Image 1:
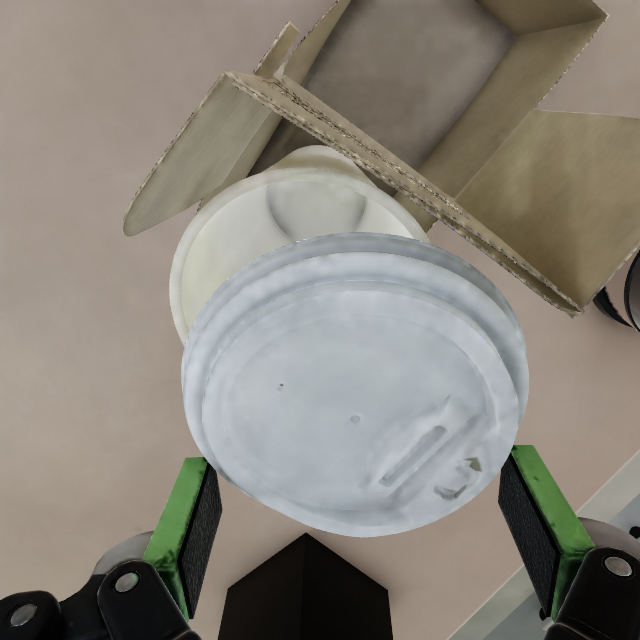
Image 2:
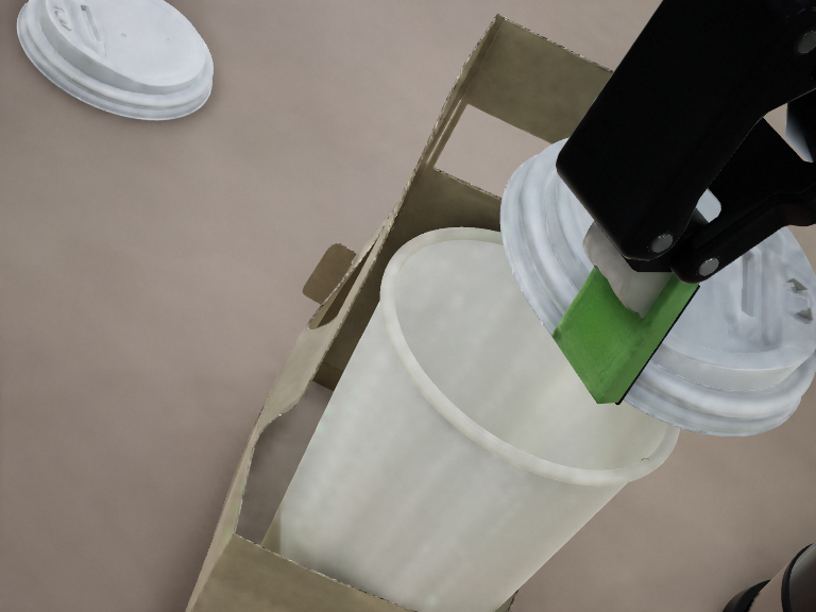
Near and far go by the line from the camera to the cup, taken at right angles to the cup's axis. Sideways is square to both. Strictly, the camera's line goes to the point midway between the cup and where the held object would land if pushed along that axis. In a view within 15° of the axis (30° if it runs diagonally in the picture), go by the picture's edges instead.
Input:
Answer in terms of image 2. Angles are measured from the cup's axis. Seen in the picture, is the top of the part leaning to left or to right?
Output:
right
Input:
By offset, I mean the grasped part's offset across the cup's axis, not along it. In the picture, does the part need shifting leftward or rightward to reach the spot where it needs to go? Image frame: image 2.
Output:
It needs shifting leftward.
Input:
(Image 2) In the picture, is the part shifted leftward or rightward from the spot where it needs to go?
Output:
It's shifted rightward.
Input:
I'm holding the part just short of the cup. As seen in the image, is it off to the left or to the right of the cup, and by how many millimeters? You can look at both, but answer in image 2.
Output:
To the right, 15.6 mm
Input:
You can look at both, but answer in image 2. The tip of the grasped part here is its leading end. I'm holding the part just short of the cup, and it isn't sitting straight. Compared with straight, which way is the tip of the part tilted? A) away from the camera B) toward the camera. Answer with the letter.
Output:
A
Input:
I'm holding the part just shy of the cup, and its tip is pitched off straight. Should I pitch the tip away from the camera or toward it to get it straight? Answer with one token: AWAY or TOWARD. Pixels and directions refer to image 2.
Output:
TOWARD
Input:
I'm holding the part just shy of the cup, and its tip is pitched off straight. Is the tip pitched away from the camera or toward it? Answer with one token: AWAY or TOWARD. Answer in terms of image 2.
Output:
AWAY
